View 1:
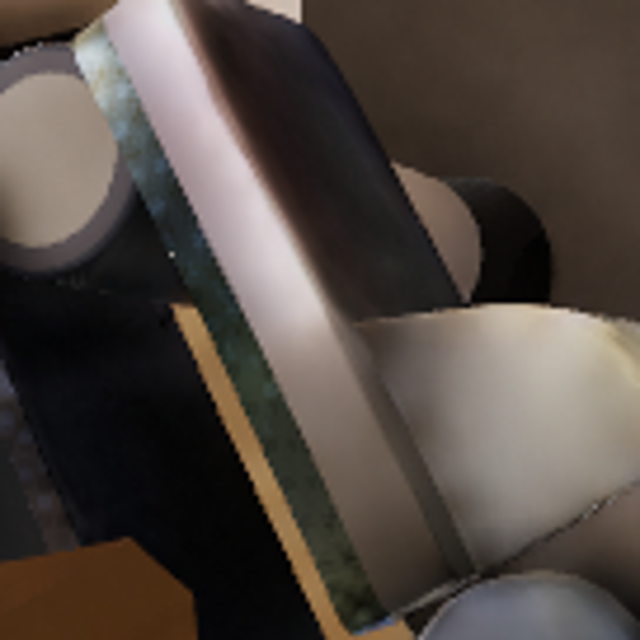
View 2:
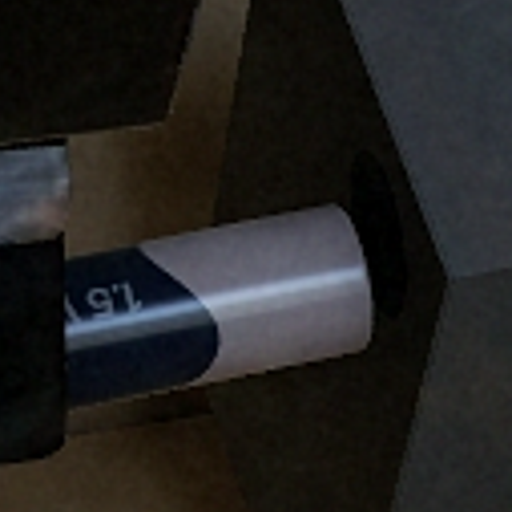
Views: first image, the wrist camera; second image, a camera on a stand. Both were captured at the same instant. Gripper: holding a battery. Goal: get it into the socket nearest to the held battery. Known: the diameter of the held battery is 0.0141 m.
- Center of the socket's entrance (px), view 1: [460, 273]
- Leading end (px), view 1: [410, 260]
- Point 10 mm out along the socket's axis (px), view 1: [409, 262]
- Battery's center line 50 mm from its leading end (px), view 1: [46, 160]
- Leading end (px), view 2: [362, 274]
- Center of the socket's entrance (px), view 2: [377, 234]
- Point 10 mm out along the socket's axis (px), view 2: [278, 252]
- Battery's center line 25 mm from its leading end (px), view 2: [110, 325]
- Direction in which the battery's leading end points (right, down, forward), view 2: [0.95, -0.20, 0.25]
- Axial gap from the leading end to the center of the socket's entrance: 2.5 mm
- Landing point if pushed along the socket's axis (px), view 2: [387, 269]
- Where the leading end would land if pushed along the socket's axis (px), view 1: [422, 263]
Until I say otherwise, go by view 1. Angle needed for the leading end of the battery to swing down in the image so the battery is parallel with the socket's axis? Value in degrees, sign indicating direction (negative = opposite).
-1
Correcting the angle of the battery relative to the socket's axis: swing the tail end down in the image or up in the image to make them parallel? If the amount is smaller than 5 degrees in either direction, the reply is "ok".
ok
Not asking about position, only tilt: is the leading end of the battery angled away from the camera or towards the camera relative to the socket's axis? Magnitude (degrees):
Towards, 1 degree
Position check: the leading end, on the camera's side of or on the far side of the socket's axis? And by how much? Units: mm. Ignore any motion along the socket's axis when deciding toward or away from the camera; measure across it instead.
Far side, 3.6 mm
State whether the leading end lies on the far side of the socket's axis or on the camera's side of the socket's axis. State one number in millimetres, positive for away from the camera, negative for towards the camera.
3.6
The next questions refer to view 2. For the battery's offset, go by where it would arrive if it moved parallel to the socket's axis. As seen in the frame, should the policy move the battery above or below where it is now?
Above
